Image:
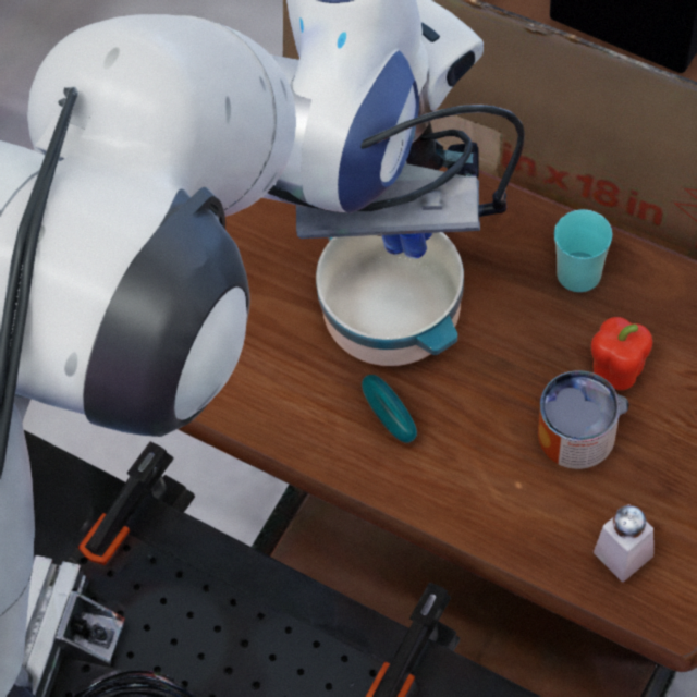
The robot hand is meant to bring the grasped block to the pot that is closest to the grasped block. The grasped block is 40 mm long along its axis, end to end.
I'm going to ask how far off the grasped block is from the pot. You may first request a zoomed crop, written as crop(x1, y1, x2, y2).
crop(240, 60, 540, 360)
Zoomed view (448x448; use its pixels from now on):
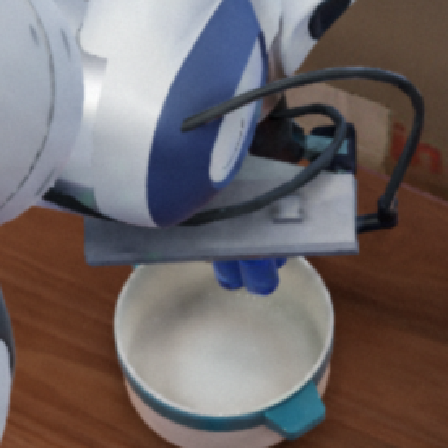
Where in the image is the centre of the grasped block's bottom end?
[252, 265]
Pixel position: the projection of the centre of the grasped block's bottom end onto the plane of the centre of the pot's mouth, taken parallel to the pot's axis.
[252, 282]
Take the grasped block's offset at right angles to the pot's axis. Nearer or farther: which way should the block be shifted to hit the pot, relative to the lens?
Nearer
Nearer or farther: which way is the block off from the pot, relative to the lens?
Farther
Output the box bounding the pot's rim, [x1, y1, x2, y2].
[118, 232, 328, 411]
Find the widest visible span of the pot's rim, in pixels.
210 px
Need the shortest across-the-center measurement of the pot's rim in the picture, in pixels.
178 px
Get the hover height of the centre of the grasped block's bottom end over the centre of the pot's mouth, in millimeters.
18.6 mm
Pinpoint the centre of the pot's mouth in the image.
[223, 320]
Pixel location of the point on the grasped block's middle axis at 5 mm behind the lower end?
[250, 261]
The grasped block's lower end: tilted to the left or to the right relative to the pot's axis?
right
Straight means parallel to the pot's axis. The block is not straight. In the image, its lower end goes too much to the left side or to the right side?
right
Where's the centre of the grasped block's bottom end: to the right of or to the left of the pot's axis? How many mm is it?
right, 18.1 mm
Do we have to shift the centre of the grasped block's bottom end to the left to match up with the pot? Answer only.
yes
